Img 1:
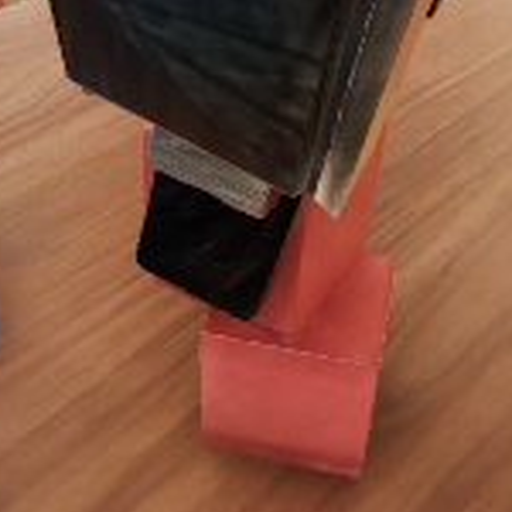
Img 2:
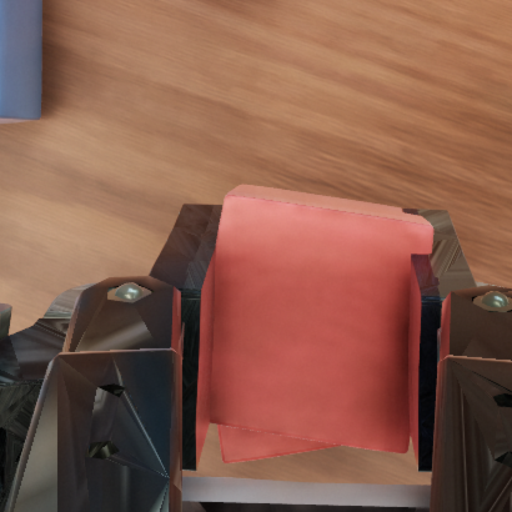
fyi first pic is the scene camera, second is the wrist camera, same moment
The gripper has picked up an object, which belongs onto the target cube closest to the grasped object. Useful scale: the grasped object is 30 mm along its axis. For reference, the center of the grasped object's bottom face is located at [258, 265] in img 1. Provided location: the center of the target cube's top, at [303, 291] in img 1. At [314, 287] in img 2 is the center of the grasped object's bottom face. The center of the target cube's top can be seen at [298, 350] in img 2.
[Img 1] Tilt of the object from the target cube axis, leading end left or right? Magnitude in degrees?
left, 2°
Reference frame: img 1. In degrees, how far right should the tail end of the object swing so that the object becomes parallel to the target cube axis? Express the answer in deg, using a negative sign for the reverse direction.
-2
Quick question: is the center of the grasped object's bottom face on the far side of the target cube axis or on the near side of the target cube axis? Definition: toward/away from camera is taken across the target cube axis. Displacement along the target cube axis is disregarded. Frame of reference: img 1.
far side
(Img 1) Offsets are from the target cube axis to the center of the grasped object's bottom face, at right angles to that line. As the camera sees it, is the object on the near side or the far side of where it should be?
the far side
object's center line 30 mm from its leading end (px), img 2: [313, 324]
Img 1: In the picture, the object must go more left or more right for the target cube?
More right
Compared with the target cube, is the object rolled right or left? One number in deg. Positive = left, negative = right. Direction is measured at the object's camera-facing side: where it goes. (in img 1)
18
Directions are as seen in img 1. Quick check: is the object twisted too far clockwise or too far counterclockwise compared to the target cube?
clockwise
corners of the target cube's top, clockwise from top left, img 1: [239, 228], [398, 255], [381, 367], [198, 331]
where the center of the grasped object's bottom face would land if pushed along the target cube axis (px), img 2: [314, 286]
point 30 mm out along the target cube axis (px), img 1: [320, 141]
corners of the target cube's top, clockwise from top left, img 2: [197, 267], [371, 237], [404, 437], [221, 468]
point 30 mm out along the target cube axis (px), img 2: [291, 395]
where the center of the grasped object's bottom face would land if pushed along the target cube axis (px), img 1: [258, 268]
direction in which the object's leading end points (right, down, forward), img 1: [-0.05, 0.77, 0.64]
